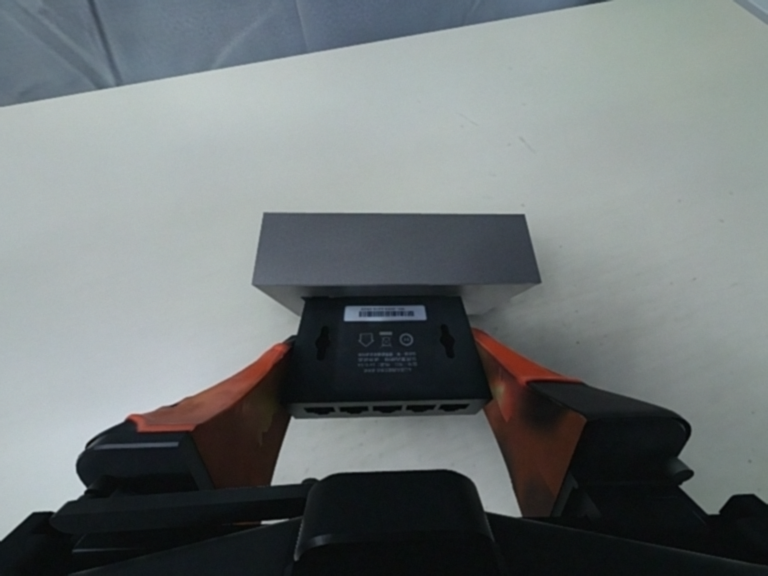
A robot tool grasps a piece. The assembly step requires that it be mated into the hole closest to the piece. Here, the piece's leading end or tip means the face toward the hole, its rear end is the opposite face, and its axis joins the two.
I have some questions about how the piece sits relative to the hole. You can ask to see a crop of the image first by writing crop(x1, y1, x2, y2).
crop(170, 220, 480, 530)
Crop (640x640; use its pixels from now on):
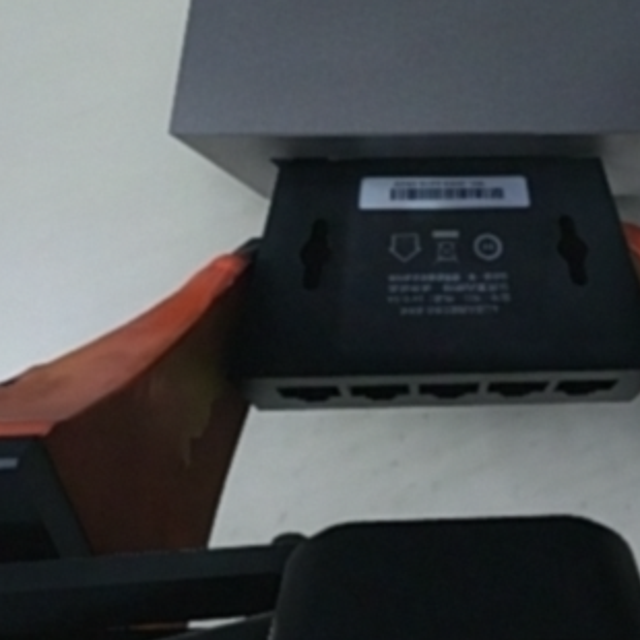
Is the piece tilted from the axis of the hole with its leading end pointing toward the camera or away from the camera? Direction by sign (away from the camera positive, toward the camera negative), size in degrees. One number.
23
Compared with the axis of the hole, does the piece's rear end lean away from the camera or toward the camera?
toward
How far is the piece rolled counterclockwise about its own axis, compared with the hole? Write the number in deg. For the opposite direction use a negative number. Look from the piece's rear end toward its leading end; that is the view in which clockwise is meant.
1
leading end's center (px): (441, 185)
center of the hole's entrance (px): (431, 168)
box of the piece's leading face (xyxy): [281, 157, 600, 210]
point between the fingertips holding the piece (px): (444, 257)
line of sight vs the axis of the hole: 75°
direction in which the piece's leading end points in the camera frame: [-0.03, -0.74, 0.67]
